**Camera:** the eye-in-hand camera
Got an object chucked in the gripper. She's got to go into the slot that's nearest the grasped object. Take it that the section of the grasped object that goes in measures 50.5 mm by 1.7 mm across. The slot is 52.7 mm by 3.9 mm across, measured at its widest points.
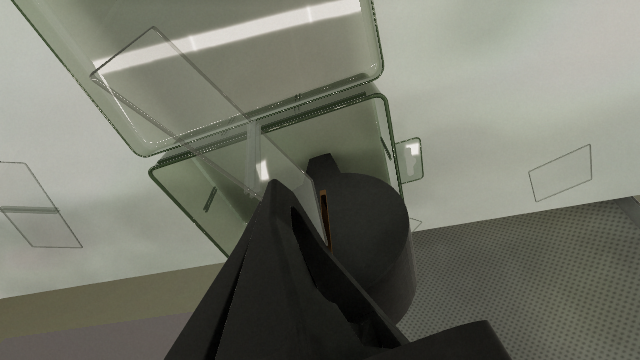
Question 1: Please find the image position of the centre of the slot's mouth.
[325, 223]

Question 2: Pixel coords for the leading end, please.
[318, 209]

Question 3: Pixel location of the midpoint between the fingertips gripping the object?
[280, 189]

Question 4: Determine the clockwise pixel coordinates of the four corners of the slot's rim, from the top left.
[320, 195], [325, 194], [332, 259], [325, 260]

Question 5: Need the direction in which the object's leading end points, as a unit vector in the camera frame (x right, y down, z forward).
[0.54, 0.54, 0.65]

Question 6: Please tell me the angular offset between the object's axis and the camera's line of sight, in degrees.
45 degrees

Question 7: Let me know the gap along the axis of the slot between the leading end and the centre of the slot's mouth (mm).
12.5 mm

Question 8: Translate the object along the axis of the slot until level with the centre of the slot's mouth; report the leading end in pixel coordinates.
[325, 223]

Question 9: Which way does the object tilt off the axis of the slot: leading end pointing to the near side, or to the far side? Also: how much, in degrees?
Far side, 5 degrees

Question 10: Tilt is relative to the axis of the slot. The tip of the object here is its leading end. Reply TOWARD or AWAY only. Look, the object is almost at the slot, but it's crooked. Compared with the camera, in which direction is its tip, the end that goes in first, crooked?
AWAY

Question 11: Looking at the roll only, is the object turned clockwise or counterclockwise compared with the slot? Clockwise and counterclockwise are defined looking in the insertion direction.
Counterclockwise

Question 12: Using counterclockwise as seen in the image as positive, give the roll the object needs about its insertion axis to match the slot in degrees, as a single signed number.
-4

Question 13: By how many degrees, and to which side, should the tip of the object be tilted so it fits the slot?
17° to the left

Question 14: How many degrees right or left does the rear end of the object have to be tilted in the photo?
17° right.
